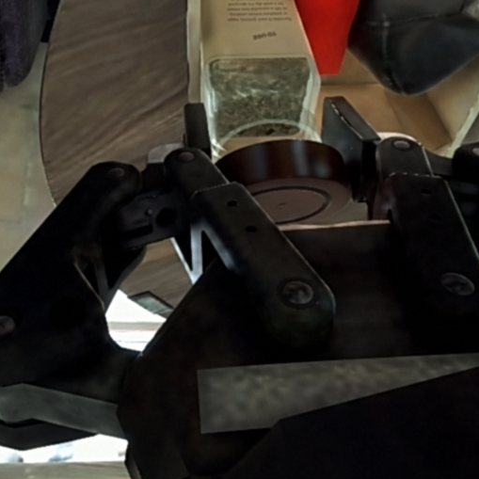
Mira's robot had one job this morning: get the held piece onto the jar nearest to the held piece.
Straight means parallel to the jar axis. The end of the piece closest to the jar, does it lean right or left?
It leans right.
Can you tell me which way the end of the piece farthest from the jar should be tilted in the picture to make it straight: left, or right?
Right
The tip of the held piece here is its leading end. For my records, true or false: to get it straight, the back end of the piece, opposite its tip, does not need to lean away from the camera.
True
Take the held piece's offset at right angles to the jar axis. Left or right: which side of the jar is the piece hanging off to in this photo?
right
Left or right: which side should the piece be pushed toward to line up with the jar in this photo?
left
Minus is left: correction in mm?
-1.6 mm
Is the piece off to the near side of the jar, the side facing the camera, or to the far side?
near
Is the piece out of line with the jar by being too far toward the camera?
Yes
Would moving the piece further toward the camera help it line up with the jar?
No
